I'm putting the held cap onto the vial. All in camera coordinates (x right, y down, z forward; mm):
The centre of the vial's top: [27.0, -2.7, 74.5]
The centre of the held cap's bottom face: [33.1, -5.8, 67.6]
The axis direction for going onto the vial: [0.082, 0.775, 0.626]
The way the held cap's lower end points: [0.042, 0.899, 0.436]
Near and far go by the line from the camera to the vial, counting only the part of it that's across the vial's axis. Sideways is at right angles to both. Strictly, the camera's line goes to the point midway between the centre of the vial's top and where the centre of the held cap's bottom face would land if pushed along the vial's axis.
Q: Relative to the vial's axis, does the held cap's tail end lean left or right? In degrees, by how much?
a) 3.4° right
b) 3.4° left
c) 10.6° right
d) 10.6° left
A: b
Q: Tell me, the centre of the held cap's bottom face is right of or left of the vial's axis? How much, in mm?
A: right, 7.4 mm
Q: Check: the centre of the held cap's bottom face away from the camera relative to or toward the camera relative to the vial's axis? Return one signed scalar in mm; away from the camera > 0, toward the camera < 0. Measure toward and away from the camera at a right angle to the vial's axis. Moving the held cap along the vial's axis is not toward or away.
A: -0.4
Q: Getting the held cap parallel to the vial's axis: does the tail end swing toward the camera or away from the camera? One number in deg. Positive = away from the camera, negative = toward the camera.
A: -12.8
